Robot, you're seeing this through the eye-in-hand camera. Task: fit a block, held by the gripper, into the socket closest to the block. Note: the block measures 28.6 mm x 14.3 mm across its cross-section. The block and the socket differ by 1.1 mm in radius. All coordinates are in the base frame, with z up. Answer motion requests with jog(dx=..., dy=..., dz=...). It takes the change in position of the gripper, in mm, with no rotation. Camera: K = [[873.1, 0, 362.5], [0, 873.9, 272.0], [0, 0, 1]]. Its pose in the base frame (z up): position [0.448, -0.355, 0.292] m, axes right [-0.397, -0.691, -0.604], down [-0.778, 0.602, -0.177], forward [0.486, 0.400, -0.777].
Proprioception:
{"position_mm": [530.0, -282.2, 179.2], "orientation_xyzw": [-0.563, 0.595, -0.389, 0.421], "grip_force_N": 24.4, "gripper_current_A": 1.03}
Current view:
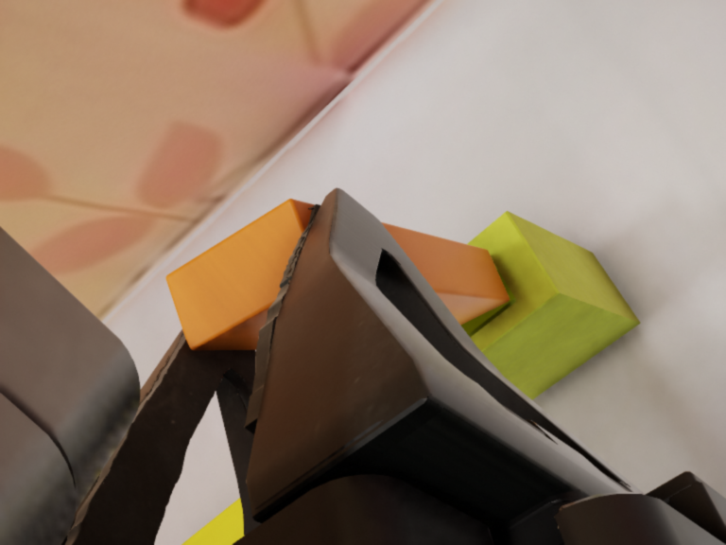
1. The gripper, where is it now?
[530.0, -282.2, 179.2]
